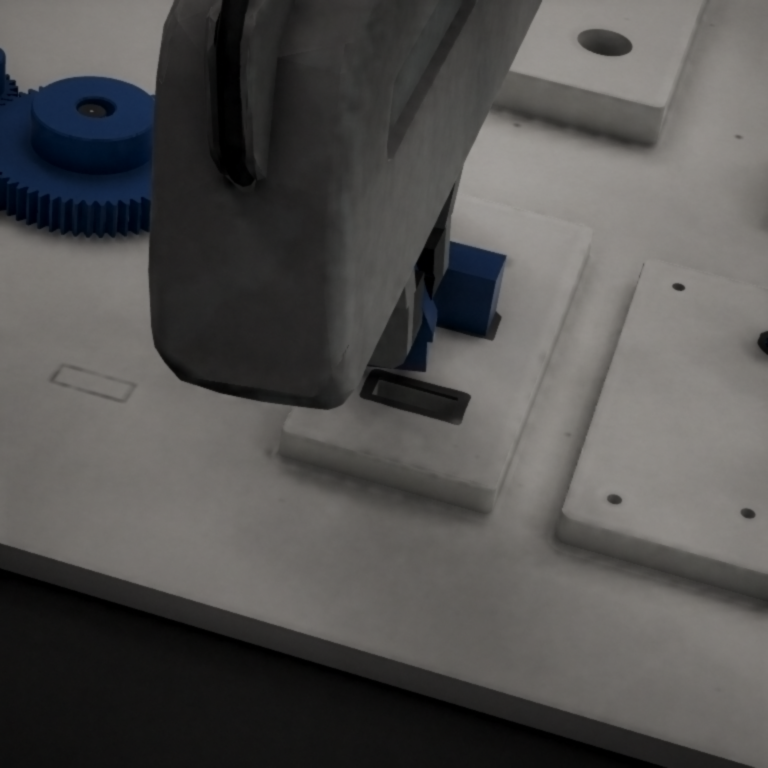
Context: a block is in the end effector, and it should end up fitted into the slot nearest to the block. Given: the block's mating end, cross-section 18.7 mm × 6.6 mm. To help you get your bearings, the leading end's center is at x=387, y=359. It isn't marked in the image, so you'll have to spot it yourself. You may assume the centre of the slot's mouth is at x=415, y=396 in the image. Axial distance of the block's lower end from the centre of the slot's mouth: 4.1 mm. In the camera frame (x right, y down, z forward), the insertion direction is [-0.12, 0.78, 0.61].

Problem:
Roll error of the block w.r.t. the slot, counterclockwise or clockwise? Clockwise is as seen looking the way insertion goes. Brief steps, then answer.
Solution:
Across its leading end, its midline runs from x=348, y=355 to x=427, y=363
Matched to the slot, that would run from x=349, y=352 to x=426, y=367
So it's rolled about 9° counterclockwise
So: Counterclockwise

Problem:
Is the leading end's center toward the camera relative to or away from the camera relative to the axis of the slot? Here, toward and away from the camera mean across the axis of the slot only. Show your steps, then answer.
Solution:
Leading end at x=387, y=359, slot at x=415, y=396
Gap along the axis ≈ 4.1 mm
Pushed straight in, it lands at x=385, y=373
Its miss has a component of 17.2 px away from the camera
Scale that way ≈ 2.6 px/mm
Offset = 17.2 / 2.6 = 6.6 mm
So: Away

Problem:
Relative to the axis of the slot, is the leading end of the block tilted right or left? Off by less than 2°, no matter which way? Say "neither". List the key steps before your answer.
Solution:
Leading end at x=387, y=359
10 mm back along its center line: x=388, y=325
If it were straight, that would be at x=393, y=325
The difference has a component of 4.2 px left
At about 4.33 px/mm, that's 4.2 / 4.33 = 1.0 mm
Its top leans asin(1.0 / 10) = 6° that way, so its leading end points right
So: Right

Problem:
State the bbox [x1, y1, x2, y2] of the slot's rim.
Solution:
[370, 375, 459, 416]

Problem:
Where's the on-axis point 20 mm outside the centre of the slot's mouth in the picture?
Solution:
x=426, y=327
